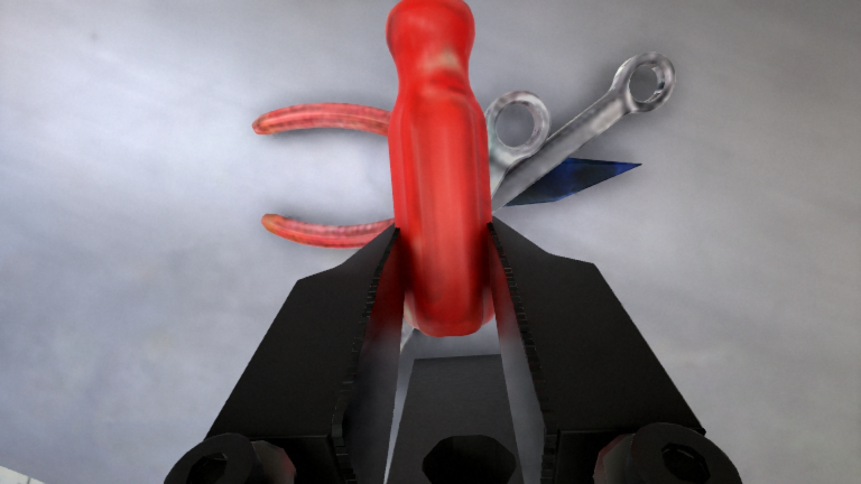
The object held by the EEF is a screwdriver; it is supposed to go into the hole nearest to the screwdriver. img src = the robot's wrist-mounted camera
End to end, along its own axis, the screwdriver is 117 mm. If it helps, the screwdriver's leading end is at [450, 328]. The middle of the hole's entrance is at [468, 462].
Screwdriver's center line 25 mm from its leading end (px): [443, 217]
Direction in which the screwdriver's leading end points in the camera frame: [0.07, 0.99, 0.10]
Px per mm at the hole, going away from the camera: 2.9

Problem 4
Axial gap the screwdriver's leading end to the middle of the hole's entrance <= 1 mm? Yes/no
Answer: No
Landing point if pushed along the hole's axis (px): [461, 468]
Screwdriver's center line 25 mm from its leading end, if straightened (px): [442, 217]

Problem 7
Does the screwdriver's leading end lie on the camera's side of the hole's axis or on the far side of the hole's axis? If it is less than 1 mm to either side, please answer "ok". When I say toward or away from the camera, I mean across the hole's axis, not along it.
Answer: Camera's side

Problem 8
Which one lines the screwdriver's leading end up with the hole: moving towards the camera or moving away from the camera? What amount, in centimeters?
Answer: 0.2 cm away
